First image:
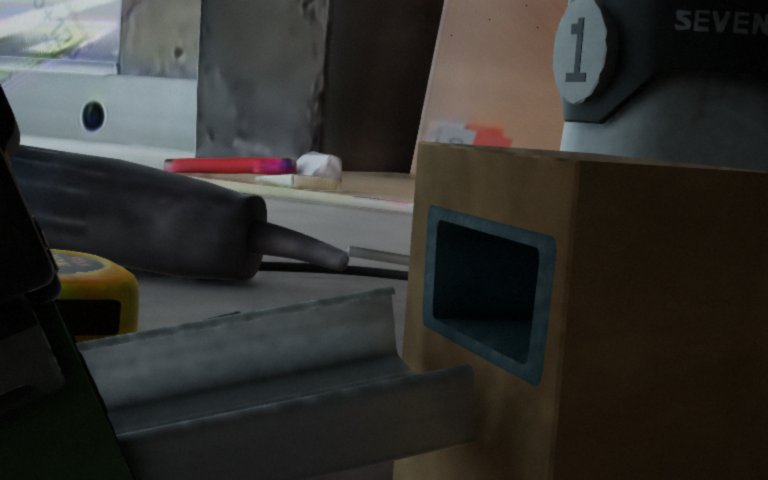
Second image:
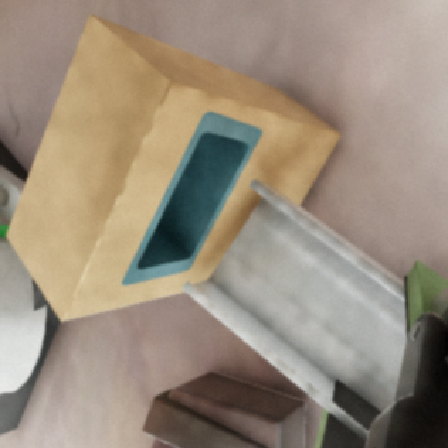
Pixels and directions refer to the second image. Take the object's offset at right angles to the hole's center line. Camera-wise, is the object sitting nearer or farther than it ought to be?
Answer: farther
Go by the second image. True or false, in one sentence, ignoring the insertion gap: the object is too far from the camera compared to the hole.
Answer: True, it is too far from the camera.
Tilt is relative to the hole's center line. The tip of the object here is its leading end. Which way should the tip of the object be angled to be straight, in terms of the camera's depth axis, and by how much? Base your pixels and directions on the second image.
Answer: Away from the camera, 10°
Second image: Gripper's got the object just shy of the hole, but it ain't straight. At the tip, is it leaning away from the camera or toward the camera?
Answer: Toward
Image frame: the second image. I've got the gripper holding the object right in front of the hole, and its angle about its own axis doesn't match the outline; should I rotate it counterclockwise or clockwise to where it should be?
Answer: Rotate it 10° counterclockwise.
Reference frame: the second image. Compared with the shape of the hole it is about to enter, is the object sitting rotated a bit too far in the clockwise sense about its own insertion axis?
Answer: Yes
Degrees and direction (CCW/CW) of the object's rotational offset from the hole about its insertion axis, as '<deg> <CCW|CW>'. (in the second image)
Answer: 10 CW
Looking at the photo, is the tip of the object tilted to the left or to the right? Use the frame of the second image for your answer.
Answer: To the left.
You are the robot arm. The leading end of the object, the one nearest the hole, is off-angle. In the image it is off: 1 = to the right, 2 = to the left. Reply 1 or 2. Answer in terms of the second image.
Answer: 2
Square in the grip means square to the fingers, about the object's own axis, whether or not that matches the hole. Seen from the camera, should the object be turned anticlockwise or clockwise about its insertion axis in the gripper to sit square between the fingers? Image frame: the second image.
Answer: Anticlockwise
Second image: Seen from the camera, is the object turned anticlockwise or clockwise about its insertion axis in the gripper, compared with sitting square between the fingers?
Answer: Clockwise
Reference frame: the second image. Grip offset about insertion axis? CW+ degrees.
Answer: +11°
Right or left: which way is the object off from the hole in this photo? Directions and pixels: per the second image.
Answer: It's off to the right.
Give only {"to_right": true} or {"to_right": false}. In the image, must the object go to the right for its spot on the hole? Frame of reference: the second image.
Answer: {"to_right": false}
